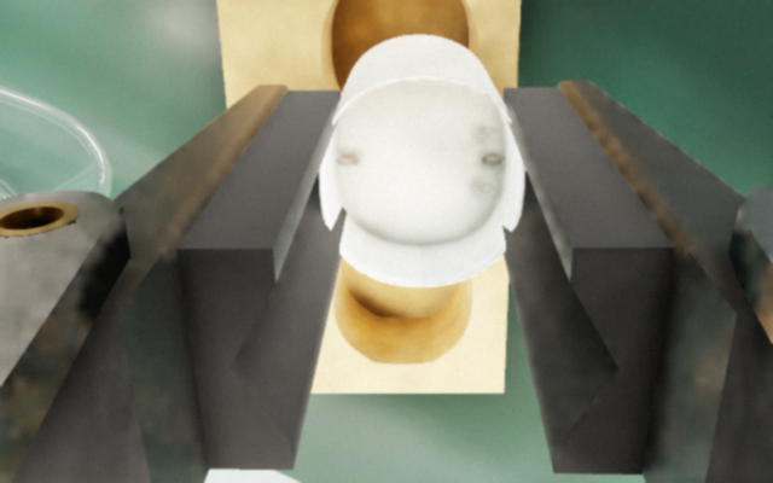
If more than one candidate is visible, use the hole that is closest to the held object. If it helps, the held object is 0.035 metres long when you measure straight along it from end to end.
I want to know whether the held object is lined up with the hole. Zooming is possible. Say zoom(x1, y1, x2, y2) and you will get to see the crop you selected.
zoom(200, 0, 590, 390)
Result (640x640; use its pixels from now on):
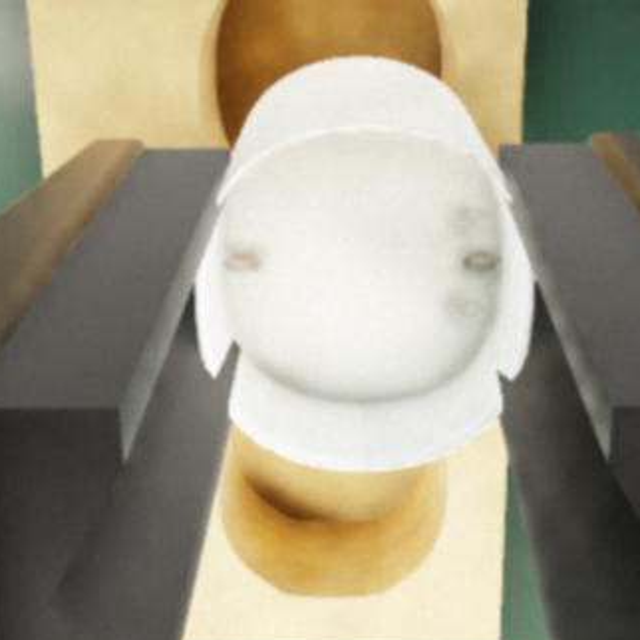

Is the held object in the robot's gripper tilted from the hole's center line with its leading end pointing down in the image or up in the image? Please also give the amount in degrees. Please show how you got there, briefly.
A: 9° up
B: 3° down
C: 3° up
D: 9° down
Leading end at (357, 199)
30 mm back along its center line: (362, 291)
If it were straight, that would be at (364, 274)
The difference has a component of 17.2 px down in the image
At about 11.43 px/mm, that's 17.2 / 11.43 = 1.5 mm
Its tail end leans asin(1.5 / 30) = 3° that way, so its leading end points up in the image
Final answer: C

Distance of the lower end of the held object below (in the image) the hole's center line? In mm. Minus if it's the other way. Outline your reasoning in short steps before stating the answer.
Leading end at (357, 199), hole at (327, 103)
Gap along the axis ≈ 7.0 mm
Pushed straight in, it lands at (356, 185)
Its miss has a component of 81.8 px down in the image
Scale that way ≈ 9.08 px/mm
Offset = 81.8 / 9.08 = 9.0 mm
Final answer: 9.0

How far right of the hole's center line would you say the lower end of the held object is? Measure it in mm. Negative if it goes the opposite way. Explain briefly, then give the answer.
Leading end at (357, 199), hole at (327, 103)
Gap along the axis ≈ 7.0 mm
Pushed straight in, it lands at (356, 185)
Its miss has a component of 29.7 px right
Scale that way ≈ 9.06 px/mm
Offset = 29.7 / 9.06 = 3.3 mm
Final answer: 3.3

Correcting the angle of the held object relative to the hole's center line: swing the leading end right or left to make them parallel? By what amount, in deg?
0°
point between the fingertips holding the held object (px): (364, 271)
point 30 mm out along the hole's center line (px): (326, 152)
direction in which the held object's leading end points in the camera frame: [0.02, -0.41, 0.91]
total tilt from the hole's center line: 3°
